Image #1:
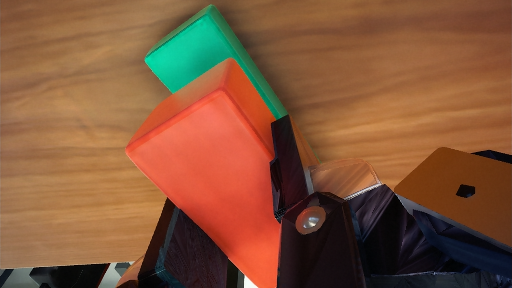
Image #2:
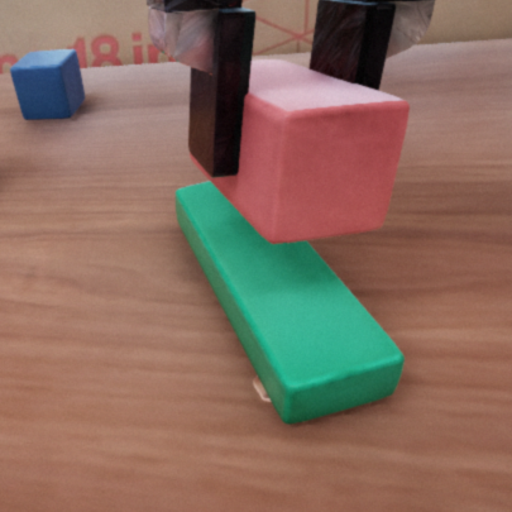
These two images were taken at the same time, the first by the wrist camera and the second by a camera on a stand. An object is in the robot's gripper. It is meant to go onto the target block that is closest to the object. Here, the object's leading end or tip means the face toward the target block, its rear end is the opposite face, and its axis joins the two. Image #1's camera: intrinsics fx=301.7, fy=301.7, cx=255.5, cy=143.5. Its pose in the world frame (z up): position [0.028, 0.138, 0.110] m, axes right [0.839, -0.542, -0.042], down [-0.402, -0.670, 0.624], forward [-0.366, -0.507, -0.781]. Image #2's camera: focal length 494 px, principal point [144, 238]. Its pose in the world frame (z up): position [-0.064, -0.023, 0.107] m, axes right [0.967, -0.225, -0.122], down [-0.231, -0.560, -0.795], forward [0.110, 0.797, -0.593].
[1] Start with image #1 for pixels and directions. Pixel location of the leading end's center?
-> [248, 153]

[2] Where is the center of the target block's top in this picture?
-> [250, 135]

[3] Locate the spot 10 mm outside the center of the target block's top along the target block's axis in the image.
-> [248, 151]

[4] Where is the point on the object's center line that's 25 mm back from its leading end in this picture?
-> [246, 201]

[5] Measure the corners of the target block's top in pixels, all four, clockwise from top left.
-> [139, 60], [207, 12], [332, 190], [276, 210]

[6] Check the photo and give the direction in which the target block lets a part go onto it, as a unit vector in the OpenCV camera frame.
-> [0.04, -0.62, 0.78]

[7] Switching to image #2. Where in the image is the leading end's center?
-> [270, 189]

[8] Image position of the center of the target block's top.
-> [263, 251]

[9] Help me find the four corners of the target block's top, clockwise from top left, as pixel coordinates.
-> [172, 188], [248, 170], [411, 356], [288, 391]

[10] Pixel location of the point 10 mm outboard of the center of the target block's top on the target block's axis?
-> [264, 223]

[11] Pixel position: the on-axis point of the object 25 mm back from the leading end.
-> [279, 97]

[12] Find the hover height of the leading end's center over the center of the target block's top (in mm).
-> 17.6 mm

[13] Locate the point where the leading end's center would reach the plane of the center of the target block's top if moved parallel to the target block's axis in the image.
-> [268, 240]

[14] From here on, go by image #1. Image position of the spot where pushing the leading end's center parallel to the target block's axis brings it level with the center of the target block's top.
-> [251, 123]

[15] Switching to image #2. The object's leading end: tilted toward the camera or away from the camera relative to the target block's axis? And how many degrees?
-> toward, 9°

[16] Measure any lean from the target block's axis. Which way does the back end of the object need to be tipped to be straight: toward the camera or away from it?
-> The back end needs to be tipped toward the camera.

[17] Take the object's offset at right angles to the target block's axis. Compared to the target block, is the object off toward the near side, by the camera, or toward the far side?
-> Toward the far side, 5.5 mm.

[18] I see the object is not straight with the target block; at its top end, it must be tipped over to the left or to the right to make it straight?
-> It must be tipped to the left.

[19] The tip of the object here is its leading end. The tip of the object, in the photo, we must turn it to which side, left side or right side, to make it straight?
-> right

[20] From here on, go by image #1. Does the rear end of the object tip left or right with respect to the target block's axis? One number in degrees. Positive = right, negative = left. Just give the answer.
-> 1
